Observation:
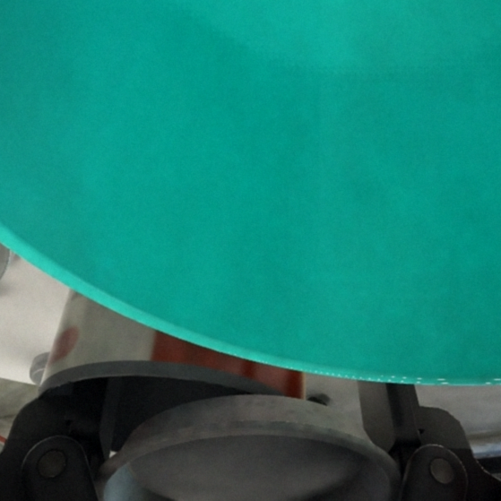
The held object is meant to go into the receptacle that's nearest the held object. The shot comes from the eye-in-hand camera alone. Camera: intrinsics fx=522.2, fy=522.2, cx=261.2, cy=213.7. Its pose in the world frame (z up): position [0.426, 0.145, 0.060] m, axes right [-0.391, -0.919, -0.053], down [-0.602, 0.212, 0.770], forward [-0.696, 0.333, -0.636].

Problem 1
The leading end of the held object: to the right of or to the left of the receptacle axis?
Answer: right

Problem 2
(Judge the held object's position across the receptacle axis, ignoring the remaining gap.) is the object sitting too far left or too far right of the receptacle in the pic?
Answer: too far right

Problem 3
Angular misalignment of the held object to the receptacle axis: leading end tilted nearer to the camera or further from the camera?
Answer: further

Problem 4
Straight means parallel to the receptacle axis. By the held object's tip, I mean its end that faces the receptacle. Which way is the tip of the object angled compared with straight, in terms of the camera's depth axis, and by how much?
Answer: Away from the camera, 9.6°

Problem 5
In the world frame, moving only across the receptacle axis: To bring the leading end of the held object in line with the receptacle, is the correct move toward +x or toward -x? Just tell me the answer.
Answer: +x

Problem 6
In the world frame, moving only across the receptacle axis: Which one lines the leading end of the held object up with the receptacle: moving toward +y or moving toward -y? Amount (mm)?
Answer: 16.9 mm +y

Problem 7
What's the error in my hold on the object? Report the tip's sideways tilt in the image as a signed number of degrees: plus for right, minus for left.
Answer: -3.8°

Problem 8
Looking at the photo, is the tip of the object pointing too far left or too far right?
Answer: It's pointing too far left.

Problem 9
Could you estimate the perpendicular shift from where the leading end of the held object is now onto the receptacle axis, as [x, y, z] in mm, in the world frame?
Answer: [7.4, 16.9, 0.0]

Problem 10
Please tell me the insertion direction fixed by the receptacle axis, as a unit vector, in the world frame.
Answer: [0.00, 0.00, -1.00]

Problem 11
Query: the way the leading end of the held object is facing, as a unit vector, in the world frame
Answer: [-0.11, 0.14, -0.98]

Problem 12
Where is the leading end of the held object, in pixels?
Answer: [247, 458]

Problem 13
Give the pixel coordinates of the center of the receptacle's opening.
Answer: [171, 427]

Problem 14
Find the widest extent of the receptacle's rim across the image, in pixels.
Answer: 261

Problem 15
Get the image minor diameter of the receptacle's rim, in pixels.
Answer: 82

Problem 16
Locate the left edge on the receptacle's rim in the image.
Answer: [41, 415]

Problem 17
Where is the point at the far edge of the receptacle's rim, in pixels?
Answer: [174, 461]

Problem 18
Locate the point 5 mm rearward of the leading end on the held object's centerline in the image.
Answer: [248, 480]

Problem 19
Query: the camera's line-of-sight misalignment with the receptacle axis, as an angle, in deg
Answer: 73.4

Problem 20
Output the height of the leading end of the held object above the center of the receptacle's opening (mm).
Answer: 5.8

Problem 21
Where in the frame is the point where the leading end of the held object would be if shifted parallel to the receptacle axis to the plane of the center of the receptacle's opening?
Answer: [249, 431]
